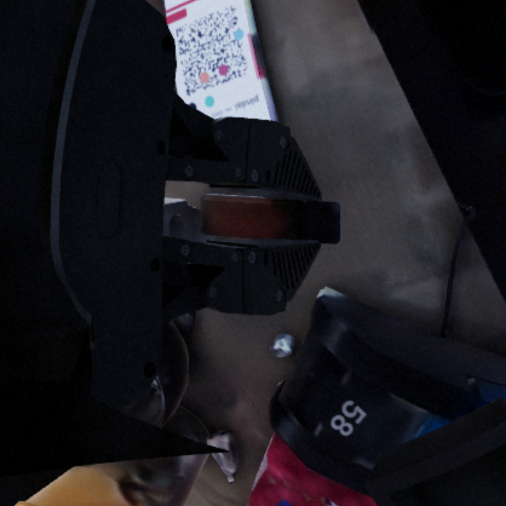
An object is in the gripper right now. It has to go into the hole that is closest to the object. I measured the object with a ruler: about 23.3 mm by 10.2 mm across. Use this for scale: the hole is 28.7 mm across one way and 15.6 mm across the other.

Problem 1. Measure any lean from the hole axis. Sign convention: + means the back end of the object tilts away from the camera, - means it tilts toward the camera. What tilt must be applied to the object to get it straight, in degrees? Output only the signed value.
+3
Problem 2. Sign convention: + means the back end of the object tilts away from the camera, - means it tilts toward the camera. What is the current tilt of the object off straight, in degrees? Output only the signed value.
-3
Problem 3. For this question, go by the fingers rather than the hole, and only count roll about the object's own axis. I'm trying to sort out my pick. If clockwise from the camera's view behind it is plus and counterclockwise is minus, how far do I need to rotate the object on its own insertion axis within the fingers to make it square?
8°
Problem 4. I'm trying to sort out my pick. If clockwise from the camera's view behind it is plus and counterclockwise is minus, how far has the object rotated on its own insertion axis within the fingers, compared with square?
-8°
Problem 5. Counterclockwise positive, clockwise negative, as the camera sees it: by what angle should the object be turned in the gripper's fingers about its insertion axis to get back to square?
-8°
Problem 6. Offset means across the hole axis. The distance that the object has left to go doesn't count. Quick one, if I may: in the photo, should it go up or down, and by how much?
Down, 16.8 mm
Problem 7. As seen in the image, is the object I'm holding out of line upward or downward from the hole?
upward
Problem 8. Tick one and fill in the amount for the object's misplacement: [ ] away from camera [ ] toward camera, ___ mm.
Away from camera, 18.1 mm
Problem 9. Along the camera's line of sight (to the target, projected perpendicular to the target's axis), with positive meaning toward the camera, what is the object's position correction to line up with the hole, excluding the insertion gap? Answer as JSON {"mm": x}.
{"mm": 18.1}
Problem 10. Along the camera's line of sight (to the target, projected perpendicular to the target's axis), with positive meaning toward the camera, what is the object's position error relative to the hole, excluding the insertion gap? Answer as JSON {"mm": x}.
{"mm": -18.1}
